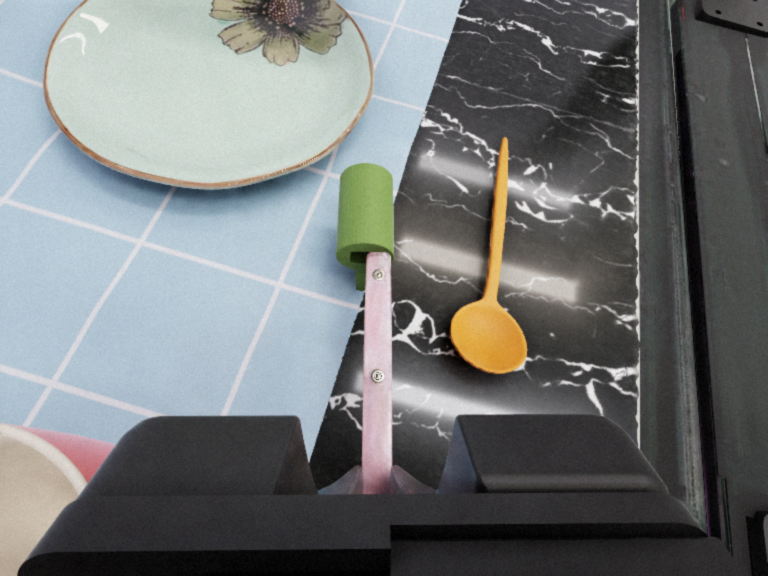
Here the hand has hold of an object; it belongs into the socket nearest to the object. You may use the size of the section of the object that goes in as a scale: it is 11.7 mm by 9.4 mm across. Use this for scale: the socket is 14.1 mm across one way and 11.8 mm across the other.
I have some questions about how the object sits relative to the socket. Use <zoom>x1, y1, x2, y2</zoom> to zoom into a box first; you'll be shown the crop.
<zoom>310, 220, 430, 340</zoom>
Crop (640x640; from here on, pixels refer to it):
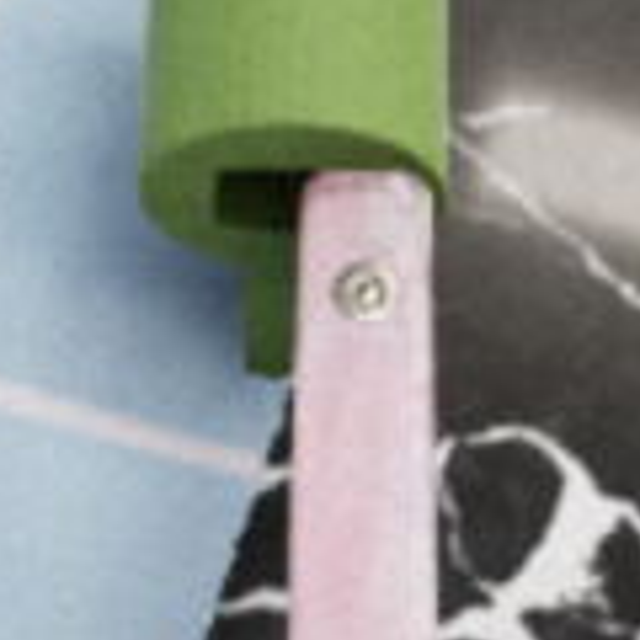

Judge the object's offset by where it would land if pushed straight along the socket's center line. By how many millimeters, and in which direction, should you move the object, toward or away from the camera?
3.6 mm away from the camera

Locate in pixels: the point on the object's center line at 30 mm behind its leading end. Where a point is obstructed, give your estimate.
(363, 507)

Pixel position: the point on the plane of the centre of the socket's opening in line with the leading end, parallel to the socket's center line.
(364, 183)

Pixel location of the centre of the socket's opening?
(293, 201)

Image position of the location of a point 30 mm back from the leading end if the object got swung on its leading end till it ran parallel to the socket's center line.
(363, 507)

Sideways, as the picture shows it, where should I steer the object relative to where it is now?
Further left

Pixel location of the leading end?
(364, 189)

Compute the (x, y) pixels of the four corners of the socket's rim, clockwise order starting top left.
(216, 165), (377, 173), (366, 234), (213, 227)

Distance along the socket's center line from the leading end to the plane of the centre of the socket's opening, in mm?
0.6 mm

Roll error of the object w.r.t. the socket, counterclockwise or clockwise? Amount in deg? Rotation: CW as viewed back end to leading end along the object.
Counterclockwise, 3 deg
